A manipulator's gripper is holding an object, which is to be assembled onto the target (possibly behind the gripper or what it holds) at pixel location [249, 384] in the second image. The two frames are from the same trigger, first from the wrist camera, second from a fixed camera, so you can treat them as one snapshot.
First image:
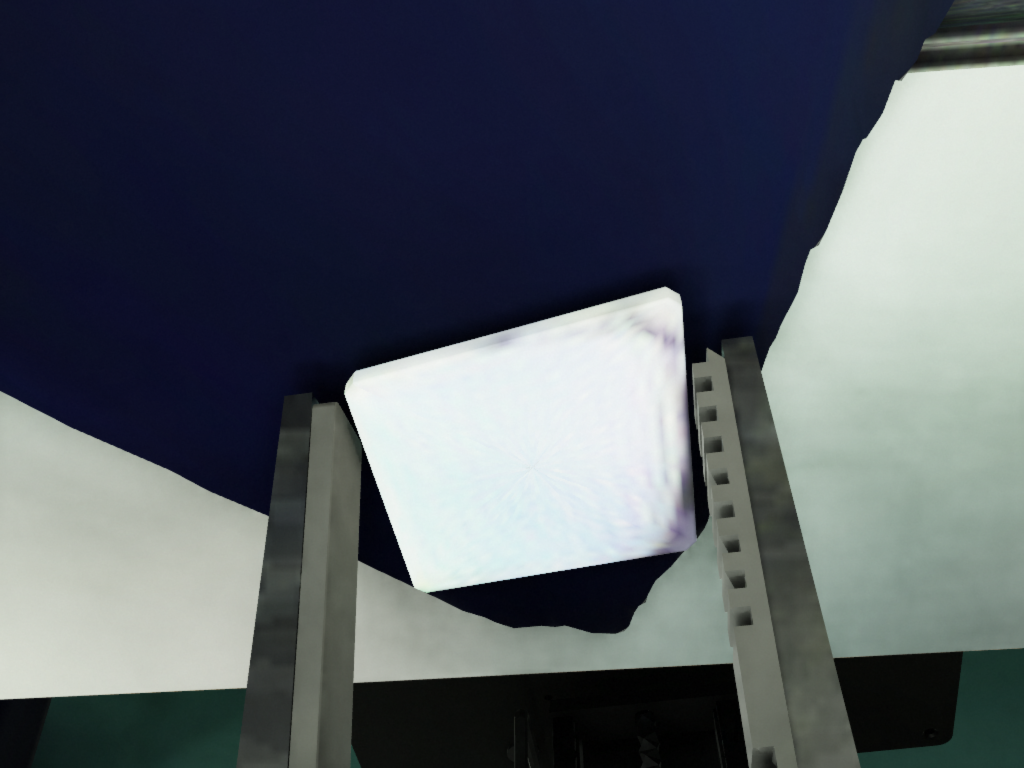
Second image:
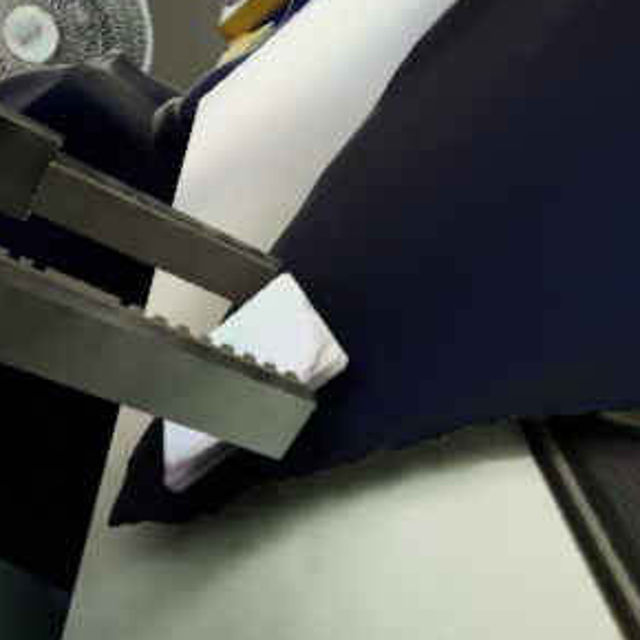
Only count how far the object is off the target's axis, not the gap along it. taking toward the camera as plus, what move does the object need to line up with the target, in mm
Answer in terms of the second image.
-1.8 mm
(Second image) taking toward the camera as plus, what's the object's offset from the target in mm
+1.8 mm
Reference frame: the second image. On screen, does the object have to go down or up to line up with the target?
Down
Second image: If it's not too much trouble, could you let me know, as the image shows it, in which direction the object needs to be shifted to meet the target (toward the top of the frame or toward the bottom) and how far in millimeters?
Toward the bottom of the frame, 1.4 mm
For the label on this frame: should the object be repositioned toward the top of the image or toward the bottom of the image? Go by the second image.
Bottom
